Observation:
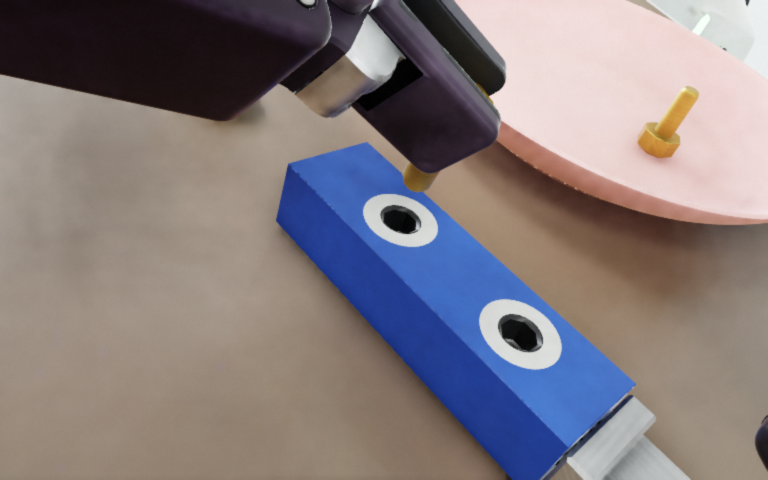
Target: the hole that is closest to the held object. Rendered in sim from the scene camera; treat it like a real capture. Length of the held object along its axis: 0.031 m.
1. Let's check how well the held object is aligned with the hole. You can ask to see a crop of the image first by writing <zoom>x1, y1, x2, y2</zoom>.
<zoom>340, 140, 440, 240</zoom>
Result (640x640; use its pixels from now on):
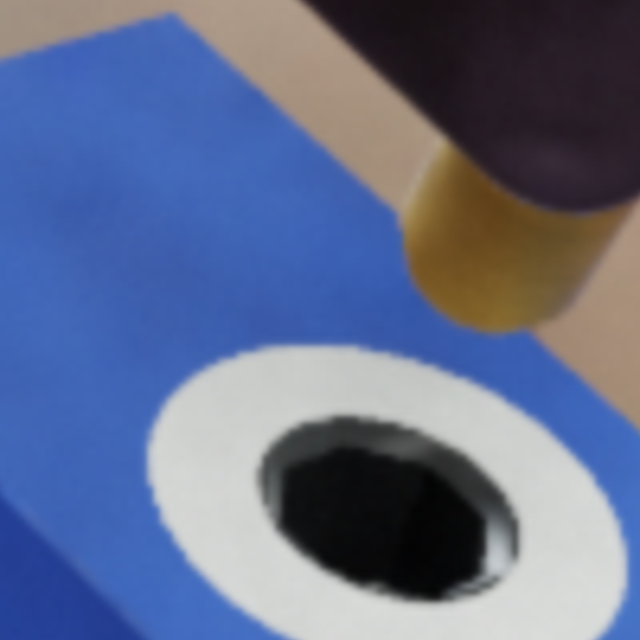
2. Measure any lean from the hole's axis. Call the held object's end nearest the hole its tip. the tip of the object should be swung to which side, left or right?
right
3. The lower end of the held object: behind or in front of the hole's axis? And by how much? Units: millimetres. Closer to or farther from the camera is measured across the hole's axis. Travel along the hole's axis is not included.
0.3 mm behind
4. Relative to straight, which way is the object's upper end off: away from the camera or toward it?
Its upper end is off toward the camera.
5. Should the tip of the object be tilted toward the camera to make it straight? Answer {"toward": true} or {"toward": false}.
{"toward": true}
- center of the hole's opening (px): x=391, y=507
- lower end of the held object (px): x=475, y=275
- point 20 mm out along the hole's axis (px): x=535, y=131
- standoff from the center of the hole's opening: 12.4 mm
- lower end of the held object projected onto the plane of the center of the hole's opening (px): x=388, y=501
